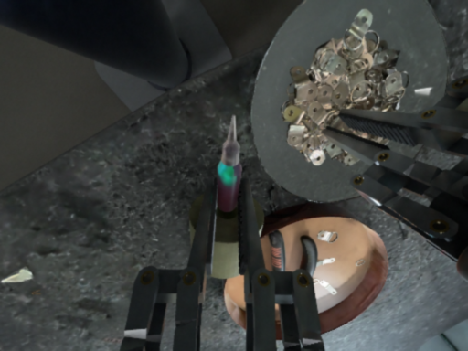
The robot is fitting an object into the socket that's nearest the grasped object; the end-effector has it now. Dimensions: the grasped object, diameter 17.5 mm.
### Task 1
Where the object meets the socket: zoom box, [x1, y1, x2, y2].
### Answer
[160, 110, 290, 240]
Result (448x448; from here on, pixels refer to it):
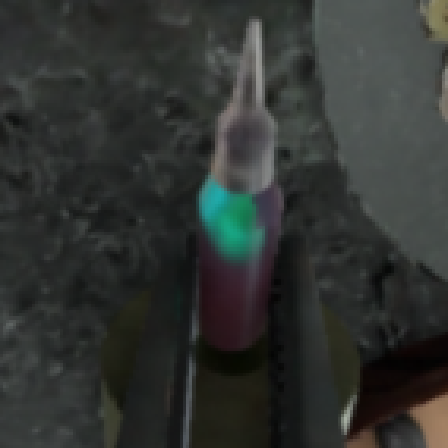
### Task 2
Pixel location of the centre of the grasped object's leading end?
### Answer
[230, 324]
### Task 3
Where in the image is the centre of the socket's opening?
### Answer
[231, 347]
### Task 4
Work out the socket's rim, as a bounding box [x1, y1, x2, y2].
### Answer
[193, 321, 269, 375]
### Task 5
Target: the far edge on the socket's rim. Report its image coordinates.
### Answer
[233, 321]
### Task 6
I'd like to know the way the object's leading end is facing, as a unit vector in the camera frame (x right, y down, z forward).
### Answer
[-0.07, 0.70, 0.71]
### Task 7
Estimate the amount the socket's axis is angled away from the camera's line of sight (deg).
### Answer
45.8 degrees
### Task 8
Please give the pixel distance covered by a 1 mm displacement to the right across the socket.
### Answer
3.9
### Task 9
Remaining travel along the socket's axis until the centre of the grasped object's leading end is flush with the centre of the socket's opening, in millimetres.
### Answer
6.2 mm
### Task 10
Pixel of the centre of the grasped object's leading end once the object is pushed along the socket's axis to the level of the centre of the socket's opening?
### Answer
[229, 341]
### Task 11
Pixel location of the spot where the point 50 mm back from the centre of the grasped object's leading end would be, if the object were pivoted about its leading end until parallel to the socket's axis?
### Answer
[245, 148]
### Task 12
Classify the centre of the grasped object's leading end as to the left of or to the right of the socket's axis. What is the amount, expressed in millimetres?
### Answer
left, 0.7 mm
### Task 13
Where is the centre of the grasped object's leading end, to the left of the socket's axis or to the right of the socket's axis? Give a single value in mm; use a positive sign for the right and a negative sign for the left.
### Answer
-0.7
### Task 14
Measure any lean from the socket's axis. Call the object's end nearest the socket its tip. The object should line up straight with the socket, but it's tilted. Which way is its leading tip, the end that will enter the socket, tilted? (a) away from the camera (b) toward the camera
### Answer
a
